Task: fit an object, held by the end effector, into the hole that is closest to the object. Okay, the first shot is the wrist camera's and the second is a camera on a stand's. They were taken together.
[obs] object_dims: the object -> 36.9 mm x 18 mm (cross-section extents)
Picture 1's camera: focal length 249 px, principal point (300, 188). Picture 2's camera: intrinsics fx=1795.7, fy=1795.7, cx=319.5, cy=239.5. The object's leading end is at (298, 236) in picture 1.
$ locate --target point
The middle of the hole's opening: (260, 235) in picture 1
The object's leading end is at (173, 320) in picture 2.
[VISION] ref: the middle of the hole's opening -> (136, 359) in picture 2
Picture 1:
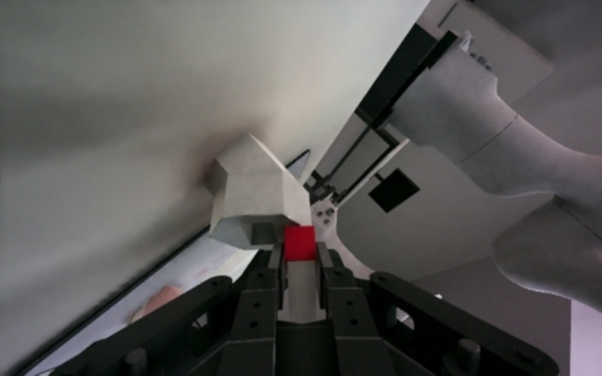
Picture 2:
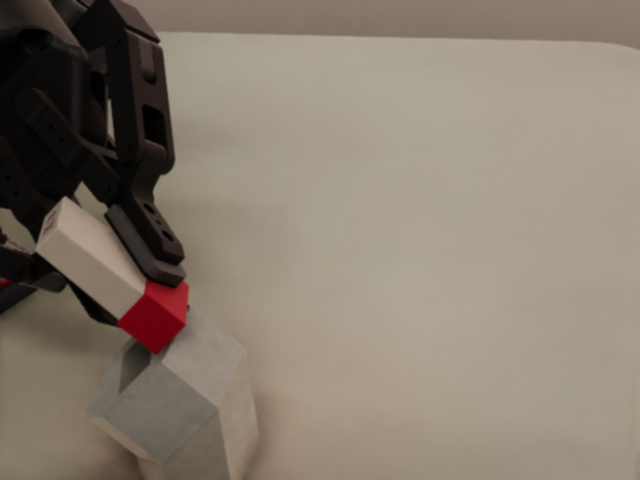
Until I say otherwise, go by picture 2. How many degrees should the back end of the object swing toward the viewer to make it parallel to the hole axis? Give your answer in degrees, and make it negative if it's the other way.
0
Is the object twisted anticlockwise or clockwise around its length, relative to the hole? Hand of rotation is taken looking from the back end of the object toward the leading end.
clockwise
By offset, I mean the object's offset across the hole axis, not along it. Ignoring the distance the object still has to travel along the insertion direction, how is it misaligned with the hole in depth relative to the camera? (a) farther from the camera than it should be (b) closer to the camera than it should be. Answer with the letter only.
b
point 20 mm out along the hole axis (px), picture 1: (259, 266)
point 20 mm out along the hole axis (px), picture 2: (98, 329)
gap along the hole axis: 1.4 mm
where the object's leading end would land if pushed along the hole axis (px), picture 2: (176, 322)
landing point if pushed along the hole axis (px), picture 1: (298, 234)
